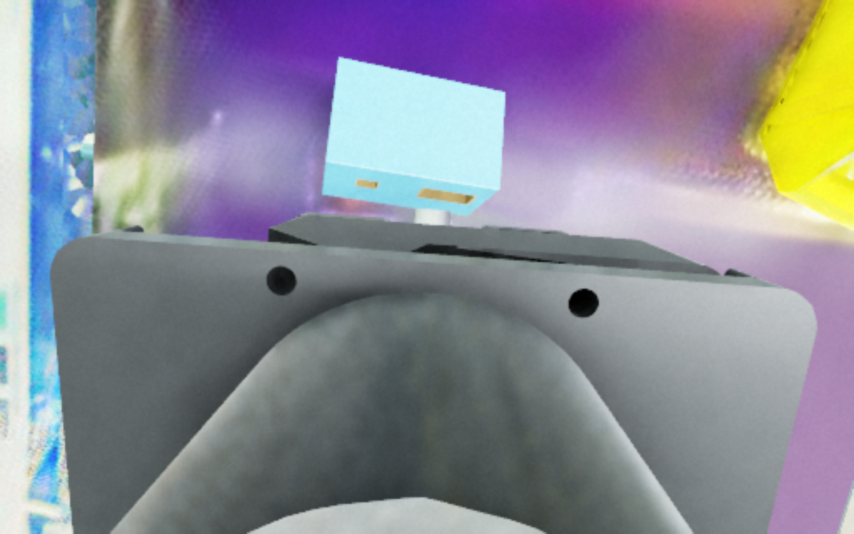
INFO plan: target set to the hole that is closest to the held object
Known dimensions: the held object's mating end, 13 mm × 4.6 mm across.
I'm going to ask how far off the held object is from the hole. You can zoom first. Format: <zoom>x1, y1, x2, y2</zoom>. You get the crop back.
<zoom>380, 110, 550, 280</zoom>
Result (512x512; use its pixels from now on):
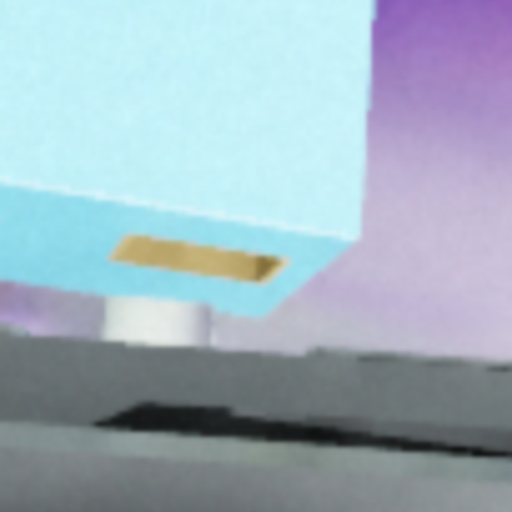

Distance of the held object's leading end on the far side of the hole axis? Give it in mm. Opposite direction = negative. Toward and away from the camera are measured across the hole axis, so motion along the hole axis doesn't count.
-2

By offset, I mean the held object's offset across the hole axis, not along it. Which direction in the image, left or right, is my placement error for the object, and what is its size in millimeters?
Left, 4 mm

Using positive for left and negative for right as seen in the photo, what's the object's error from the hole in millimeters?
+4 mm

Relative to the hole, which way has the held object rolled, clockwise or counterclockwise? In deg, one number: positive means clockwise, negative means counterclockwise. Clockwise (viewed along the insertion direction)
-12

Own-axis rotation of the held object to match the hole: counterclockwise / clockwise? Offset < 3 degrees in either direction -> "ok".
Clockwise

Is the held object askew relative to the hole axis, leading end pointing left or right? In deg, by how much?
0 degrees
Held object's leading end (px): (160, 306)
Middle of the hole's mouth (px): (198, 259)
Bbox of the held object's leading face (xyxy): [104, 294, 216, 318]
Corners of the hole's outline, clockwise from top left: (134, 235), (285, 259), (258, 282), (115, 260)
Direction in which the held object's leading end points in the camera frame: [0.07, -0.96, 0.27]
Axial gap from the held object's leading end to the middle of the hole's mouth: 7 mm
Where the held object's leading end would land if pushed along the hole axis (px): (164, 251)
